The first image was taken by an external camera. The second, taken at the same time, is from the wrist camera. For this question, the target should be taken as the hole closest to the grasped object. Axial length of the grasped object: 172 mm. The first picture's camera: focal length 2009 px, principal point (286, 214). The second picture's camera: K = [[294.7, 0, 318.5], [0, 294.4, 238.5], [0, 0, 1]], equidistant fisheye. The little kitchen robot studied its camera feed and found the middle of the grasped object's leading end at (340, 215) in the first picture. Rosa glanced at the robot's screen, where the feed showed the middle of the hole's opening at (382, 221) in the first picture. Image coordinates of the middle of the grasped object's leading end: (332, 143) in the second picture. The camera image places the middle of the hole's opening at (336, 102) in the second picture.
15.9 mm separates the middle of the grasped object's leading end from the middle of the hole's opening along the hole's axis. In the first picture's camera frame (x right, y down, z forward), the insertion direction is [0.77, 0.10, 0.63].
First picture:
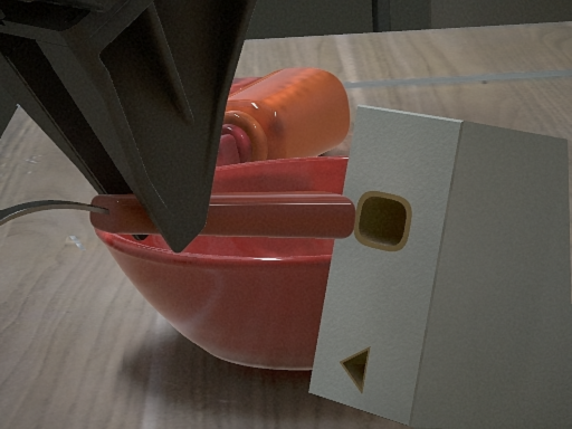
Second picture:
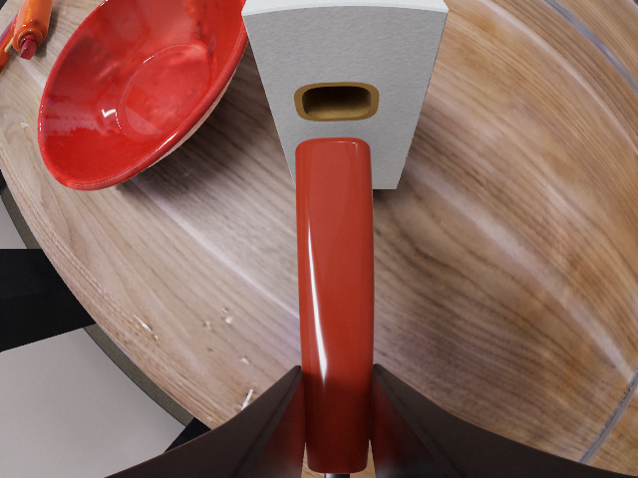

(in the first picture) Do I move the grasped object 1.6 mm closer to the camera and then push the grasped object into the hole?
Not yet. Tilt the grasped object's back end 6° up in the image, pivoting on its leading end. Then make that move, and slide it straight in.
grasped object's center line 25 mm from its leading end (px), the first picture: (275, 215)
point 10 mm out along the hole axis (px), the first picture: (358, 217)
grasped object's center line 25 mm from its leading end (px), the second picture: (335, 231)
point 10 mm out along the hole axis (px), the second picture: (337, 127)
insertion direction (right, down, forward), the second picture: [0.01, -0.95, 0.31]
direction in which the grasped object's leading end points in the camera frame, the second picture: [-0.01, -0.98, 0.21]
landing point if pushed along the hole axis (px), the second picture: (331, 103)
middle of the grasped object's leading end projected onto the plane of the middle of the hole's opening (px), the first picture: (378, 220)
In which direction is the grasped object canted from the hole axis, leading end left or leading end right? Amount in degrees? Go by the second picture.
1° left
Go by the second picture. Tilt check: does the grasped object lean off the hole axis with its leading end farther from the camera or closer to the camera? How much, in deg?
6° closer
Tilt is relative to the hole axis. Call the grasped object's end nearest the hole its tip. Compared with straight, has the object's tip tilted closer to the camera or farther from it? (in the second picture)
Closer to the camera.
